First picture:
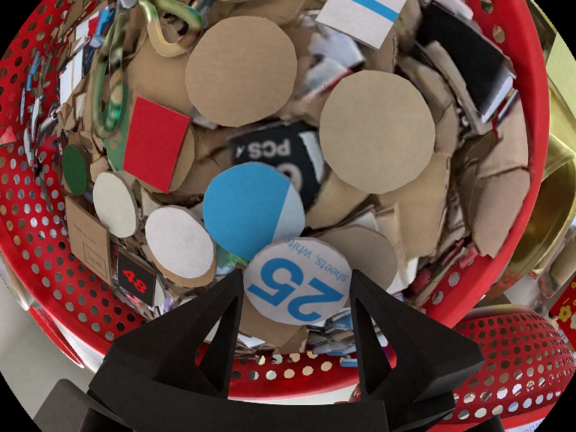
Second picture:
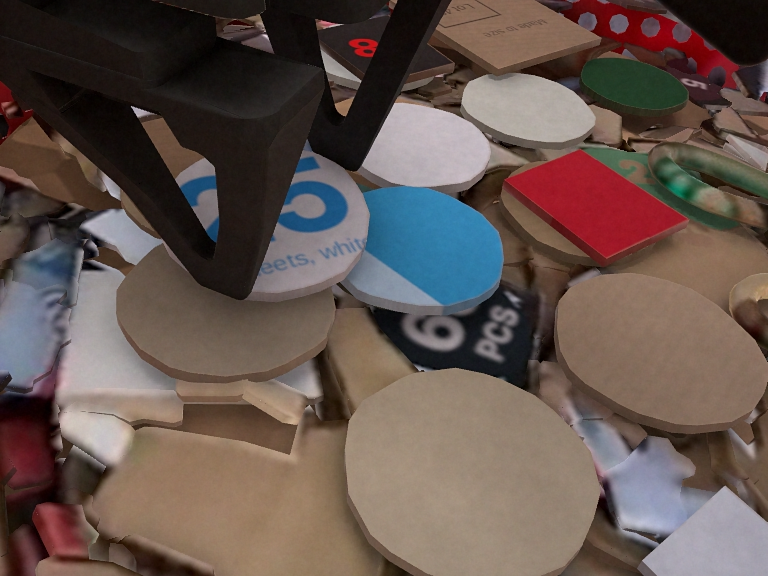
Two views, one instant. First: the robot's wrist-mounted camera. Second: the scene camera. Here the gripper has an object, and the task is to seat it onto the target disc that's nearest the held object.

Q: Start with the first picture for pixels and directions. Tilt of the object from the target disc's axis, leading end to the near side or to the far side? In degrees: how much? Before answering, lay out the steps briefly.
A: Leading end at (297, 284)
10 mm back along its center line: (297, 295)
If it were straight, that would be at (296, 297)
The difference has a component of 1.2 px to the near side
At about 1.4 px/mm, that's 1.2 / 1.4 = 0.9 mm
Its tail end leans asin(0.9 / 10) = 5° that way, so its leading end points to the far side
Final answer: far side, 5 deg

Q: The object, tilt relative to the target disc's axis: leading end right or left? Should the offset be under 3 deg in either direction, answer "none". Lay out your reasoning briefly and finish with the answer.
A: Leading end at (297, 284)
10 mm back along its center line: (297, 295)
If it were straight, that would be at (296, 297)
The difference has a component of 1.9 px right
At about 1.96 px/mm, that's 1.9 / 1.96 = 1.0 mm
Its tail end leans asin(1.0 / 10) = 6° that way, so its leading end points left
Final answer: left

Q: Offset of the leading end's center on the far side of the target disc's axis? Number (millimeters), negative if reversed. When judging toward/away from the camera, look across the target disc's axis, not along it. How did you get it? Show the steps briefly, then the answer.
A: The first picture: leading end at (297, 284), target disc at (348, 274)
The second picture: leading end at (269, 220), target disc at (229, 294)
Let g be the gap along the axis, d the offset away from the first picture's camera, and s the offset to the right in the first picture
s ≈ -27.7 mm
In the first picture it looks 1.2 mm out along the axis: 0.63 g + 0.76 d + 0.14 s = 1.2
In the second picture it looks 11.5 mm across the axis (right is positive): -0.86 d - 0.51 s = 11.5
Solving: g = 4.4 mm, d = 3.1 mm
Final answer: 3.1

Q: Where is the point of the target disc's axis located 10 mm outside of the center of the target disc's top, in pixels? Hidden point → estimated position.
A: (350, 286)

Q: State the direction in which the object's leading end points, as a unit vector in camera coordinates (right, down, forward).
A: [0.03, -0.32, 0.95]

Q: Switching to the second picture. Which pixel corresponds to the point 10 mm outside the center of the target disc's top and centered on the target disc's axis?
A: (228, 265)

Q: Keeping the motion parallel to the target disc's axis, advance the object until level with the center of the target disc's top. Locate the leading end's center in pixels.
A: (268, 231)

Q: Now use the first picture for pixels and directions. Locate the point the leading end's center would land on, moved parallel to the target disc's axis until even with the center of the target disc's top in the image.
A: (298, 279)

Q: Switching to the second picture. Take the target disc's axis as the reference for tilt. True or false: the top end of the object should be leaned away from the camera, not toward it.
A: True

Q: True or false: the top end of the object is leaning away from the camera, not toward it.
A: False
